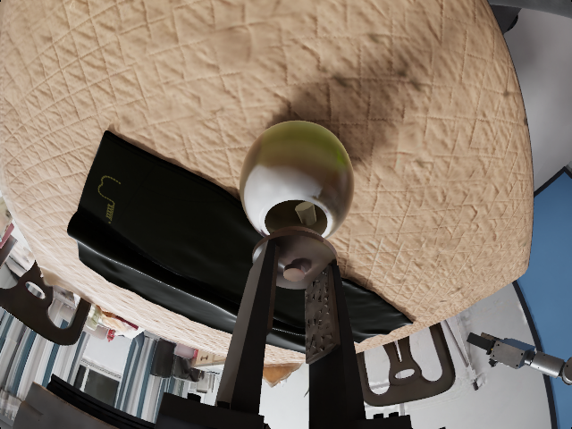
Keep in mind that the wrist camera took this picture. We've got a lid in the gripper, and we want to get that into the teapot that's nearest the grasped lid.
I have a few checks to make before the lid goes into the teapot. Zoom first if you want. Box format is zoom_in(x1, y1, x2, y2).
zoom_in(210, 150, 370, 310)
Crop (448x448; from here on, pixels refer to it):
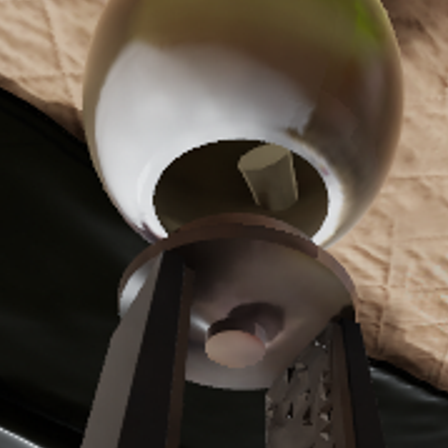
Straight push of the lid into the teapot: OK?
Not yet. Tilt the lid's rear end 4.9° further from the camera, pivoting on its leading end. Move the lid 2.7 mm further from the camera. Then slide it straight in.
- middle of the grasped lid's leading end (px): (239, 279)
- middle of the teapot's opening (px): (240, 206)
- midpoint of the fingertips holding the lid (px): (233, 336)
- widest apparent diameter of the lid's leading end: 178 px
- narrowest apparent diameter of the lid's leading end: 121 px
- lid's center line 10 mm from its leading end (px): (237, 318)
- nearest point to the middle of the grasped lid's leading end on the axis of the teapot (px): (238, 287)
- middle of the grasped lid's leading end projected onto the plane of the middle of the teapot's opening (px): (241, 198)
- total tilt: 5.1°
